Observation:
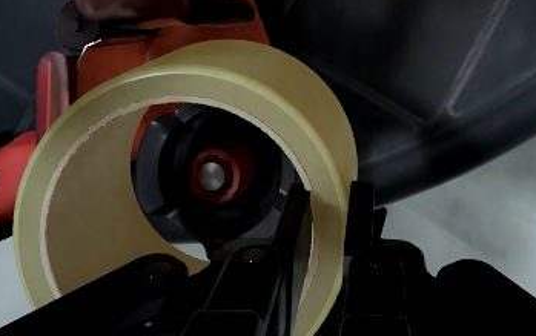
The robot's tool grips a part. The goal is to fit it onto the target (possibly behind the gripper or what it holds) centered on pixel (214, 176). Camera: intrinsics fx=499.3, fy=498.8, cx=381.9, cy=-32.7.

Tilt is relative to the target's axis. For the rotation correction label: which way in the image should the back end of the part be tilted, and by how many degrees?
Left, 7°
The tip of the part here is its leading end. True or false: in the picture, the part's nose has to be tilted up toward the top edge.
False
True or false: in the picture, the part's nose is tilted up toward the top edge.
True
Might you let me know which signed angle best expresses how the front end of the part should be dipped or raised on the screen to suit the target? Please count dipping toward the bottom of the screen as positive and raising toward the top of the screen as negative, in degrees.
+6°
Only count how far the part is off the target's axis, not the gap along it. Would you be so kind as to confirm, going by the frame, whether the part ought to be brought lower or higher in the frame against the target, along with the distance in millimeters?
Lower, 7.6 mm
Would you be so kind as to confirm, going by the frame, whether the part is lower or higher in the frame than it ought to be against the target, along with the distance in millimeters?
Higher, 7.6 mm
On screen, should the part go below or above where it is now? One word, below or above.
below
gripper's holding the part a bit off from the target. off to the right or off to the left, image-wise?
to the right
